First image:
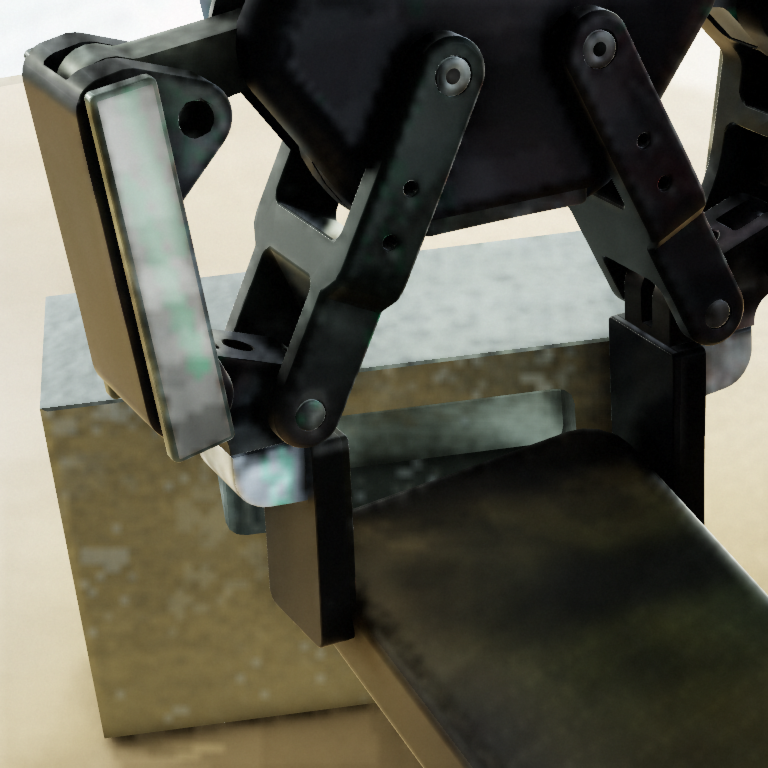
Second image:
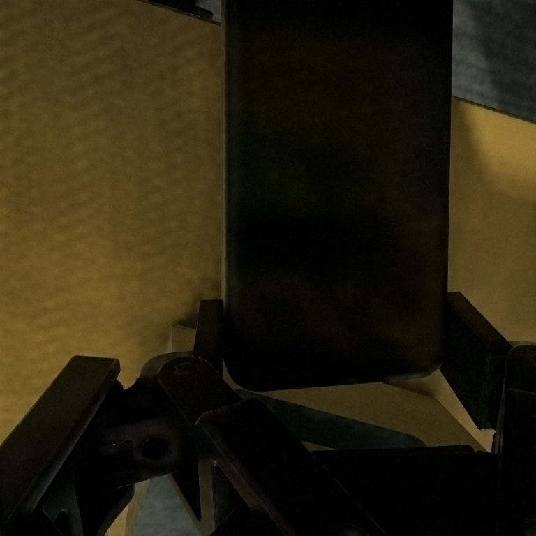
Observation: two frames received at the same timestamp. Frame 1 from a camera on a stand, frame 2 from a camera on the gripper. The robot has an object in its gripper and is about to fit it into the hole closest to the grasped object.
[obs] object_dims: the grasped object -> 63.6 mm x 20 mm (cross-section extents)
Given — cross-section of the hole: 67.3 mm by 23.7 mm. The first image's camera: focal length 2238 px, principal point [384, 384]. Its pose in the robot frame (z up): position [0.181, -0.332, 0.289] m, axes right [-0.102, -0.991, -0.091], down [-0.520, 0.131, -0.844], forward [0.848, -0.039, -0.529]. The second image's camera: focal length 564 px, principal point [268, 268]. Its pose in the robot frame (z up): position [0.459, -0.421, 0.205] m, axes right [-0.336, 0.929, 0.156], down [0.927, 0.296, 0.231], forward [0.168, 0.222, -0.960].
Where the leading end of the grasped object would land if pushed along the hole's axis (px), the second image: [312, 423]
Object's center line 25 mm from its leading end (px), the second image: [330, 294]
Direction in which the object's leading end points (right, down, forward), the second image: [0.01, 0.99, 0.15]
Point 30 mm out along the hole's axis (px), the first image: [417, 557]

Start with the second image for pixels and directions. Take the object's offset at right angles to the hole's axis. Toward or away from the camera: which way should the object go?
Away from the camera

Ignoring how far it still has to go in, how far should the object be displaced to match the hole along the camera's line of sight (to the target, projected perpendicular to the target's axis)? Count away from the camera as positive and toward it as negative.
+2.8 mm
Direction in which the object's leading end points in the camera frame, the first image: [-0.44, -0.52, 0.73]

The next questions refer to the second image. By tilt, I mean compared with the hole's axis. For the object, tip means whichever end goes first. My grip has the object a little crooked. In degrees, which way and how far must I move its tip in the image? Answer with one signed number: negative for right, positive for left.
20°
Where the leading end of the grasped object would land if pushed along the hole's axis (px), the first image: [445, 460]
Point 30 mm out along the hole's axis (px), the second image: [375, 341]
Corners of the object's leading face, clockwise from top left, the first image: [314, 513], [587, 418], [586, 499], [322, 594]
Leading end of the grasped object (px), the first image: [455, 507]
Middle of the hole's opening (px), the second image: [339, 431]
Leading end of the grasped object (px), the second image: [330, 377]
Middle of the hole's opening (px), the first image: [398, 462]

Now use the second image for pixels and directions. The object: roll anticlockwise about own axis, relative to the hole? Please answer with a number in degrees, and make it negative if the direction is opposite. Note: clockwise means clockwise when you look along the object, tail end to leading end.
-1

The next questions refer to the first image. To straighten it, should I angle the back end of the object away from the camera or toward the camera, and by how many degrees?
Toward the camera, 7 degrees
